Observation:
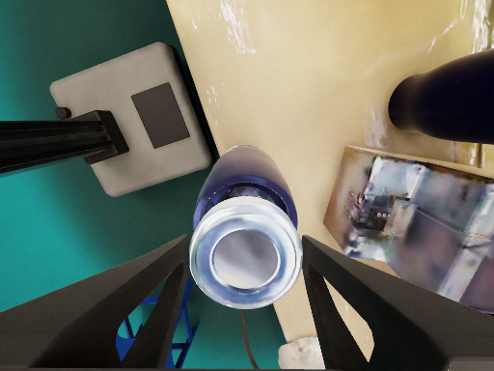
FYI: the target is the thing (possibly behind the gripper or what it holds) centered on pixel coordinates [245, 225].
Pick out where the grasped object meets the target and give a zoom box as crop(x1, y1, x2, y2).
crop(140, 140, 330, 330)
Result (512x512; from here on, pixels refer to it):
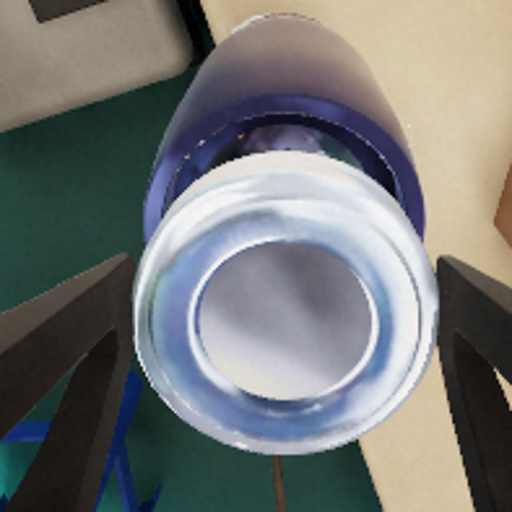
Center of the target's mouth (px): (284, 230)
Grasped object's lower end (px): (285, 286)
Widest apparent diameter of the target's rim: 244 px
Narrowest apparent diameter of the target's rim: 218 px
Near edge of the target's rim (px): (285, 112)
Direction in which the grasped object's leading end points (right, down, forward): [0.00, -0.20, 0.98]
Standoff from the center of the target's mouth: 24.0 mm
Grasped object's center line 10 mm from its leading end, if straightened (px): (285, 315)
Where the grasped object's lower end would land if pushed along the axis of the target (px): (285, 232)
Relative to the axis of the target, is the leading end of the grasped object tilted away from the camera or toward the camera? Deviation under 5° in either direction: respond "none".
Away
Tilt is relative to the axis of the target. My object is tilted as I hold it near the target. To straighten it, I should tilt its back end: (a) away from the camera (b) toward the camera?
a
